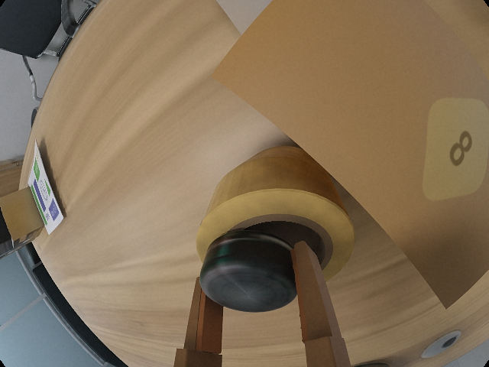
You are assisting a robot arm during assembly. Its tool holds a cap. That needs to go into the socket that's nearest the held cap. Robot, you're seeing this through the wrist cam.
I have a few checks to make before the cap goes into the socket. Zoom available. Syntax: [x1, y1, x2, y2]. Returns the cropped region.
[110, 107, 370, 367]
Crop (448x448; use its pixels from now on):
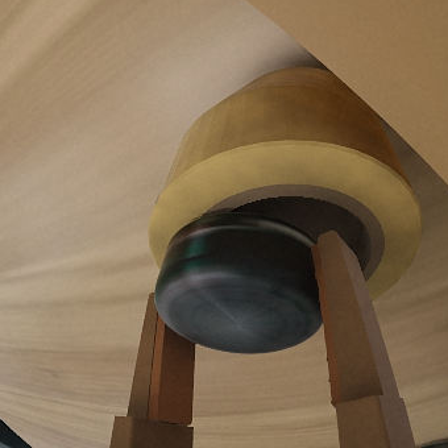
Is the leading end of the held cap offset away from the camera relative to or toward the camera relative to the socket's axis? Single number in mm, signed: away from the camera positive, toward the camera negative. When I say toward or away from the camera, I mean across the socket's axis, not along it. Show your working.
Leading end at (245, 268), socket at (286, 260)
Gap along the axis ≈ 1.7 mm
Pushed straight in, it lands at (245, 263)
Its miss has a component of 4.0 px away from the camera
Scale that way ≈ 2.38 px/mm
Offset = 4.0 / 2.38 = 1.7 mm
Final answer: 1.7
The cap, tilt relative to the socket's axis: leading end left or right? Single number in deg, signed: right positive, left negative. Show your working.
Leading end at (245, 268)
10 mm back along its center line: (241, 300)
If it were straight, that would be at (242, 300)
The difference has a component of 0.7 px left
At about 4.21 px/mm, that's 0.7 / 4.21 = 0.2 mm
Its back end leans asin(0.2 / 10) = 1° that way, so its leading end points right
Final answer: 1
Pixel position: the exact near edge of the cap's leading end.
(243, 210)
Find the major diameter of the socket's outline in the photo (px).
171 px
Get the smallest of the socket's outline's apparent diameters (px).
108 px
